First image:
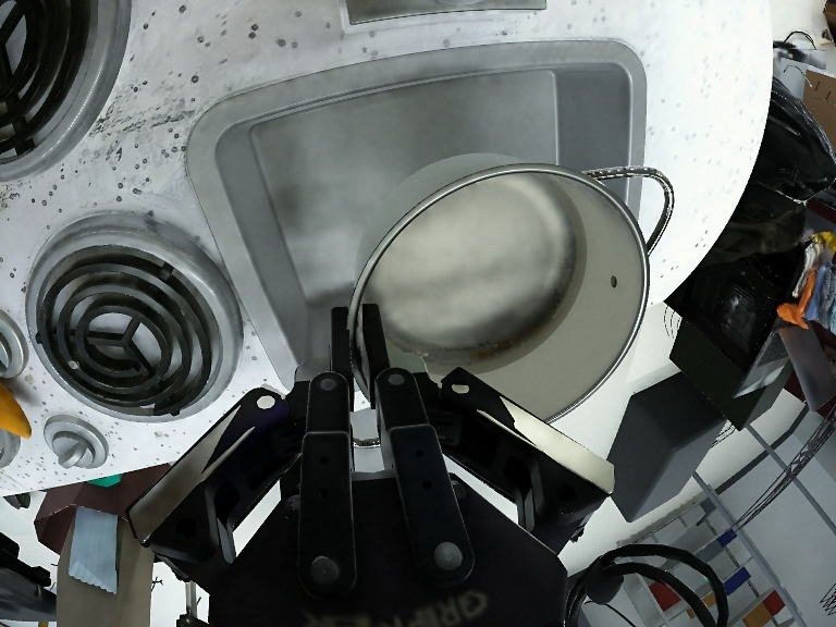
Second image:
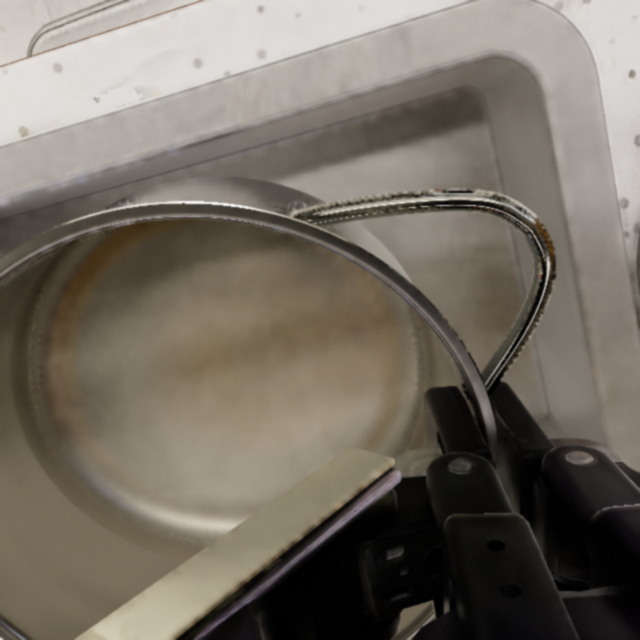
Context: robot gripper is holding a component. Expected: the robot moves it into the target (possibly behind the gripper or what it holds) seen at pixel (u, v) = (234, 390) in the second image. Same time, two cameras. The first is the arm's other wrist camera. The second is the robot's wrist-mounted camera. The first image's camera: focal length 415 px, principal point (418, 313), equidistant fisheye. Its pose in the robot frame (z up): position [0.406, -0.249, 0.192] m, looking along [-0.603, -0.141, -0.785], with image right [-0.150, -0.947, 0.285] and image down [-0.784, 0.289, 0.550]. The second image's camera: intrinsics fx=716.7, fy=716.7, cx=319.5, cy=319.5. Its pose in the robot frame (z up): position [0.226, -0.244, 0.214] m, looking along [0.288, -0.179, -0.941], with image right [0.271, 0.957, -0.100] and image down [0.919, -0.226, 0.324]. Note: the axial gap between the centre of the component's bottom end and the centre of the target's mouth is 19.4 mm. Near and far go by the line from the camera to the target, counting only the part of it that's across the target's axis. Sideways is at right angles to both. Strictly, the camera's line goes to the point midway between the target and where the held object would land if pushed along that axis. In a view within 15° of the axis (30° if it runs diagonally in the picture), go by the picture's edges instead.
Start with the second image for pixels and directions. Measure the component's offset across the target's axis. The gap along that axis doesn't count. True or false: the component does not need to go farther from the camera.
False

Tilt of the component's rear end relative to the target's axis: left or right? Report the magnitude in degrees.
right, 7.3°

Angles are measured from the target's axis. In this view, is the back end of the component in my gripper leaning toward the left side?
No
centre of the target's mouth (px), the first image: (469, 223)
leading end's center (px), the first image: (470, 265)
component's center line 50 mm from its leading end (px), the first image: (505, 316)
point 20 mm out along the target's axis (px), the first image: (484, 238)
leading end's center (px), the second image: (232, 370)
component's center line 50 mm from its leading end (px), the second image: (211, 465)
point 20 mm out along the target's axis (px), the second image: (220, 417)
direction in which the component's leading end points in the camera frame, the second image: [-0.02, -0.38, 0.93]
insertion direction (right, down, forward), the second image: [0.10, -0.32, 0.94]
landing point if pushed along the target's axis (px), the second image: (245, 346)
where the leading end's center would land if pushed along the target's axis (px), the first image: (457, 249)

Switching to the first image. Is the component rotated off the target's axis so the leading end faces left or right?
right

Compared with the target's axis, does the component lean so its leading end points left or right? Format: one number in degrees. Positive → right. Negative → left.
+2.1
